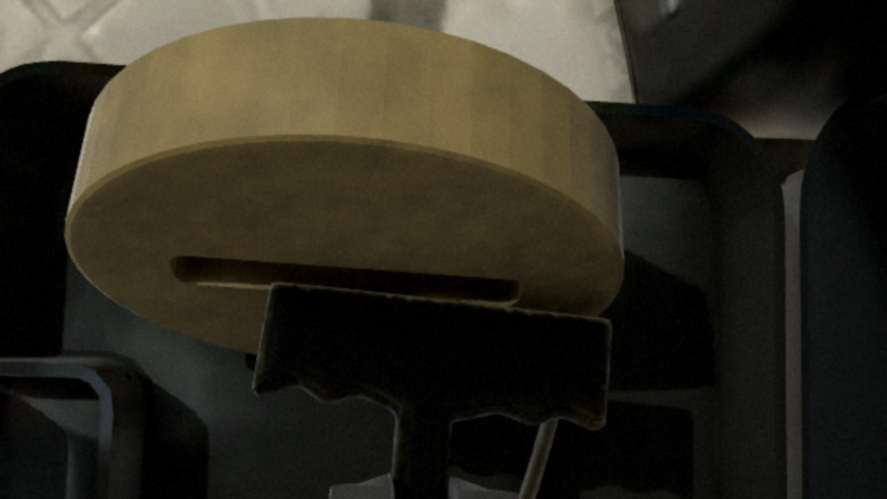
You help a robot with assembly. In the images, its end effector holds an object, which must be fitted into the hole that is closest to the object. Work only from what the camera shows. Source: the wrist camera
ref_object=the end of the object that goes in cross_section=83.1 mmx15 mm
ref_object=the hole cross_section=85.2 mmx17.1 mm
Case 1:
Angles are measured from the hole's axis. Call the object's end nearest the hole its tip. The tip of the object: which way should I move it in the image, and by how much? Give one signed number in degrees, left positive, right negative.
3°

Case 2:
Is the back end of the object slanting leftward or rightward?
It slants leftward.

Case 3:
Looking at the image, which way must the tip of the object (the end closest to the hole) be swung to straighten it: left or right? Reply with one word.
left

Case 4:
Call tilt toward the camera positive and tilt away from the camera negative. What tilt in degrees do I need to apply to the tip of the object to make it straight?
-8°

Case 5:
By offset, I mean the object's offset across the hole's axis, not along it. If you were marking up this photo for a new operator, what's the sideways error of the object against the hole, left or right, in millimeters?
Right, 23 mm
